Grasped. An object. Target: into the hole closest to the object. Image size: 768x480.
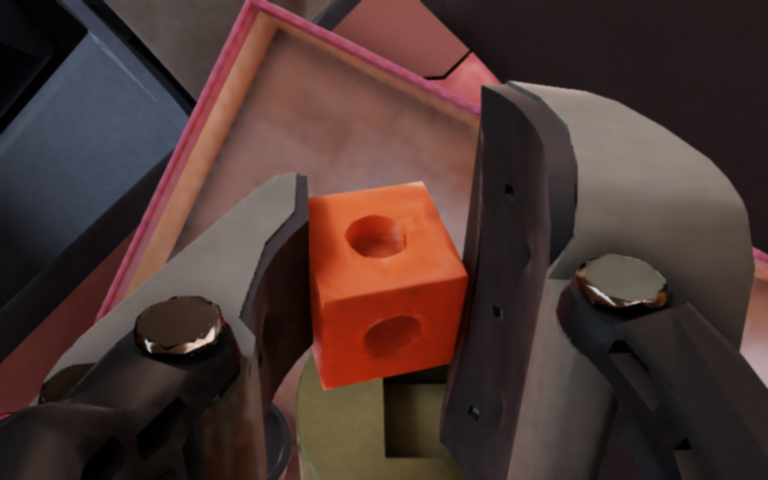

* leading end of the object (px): (371, 326)
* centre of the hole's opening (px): (445, 401)
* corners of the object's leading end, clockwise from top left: (295, 290), (412, 270), (452, 364), (323, 391)
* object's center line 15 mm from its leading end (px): (375, 259)
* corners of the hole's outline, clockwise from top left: (382, 350), (498, 350), (515, 457), (384, 458)
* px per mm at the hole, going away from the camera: 4.5
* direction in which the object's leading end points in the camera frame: [-0.06, 0.71, 0.70]
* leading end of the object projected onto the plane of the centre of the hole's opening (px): (368, 427)
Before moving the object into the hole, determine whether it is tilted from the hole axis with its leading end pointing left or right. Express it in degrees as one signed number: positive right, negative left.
-1
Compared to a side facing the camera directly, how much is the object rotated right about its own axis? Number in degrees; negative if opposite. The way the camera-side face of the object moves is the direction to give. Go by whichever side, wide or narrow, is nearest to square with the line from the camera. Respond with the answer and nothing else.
18
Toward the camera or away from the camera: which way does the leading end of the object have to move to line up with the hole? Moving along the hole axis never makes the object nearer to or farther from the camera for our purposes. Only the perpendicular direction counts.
away
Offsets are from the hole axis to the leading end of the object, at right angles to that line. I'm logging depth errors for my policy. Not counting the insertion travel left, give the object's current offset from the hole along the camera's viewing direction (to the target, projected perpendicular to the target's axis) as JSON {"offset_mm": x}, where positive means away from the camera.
{"offset_mm": -7.5}
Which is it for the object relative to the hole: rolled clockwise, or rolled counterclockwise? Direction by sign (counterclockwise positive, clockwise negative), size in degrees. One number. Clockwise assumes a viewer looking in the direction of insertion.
15
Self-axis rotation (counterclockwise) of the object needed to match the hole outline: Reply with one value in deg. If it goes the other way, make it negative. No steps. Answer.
-15
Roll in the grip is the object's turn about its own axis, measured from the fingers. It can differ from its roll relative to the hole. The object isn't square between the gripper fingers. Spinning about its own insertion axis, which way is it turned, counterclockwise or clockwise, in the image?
counterclockwise
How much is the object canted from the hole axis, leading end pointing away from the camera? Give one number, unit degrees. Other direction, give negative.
-1
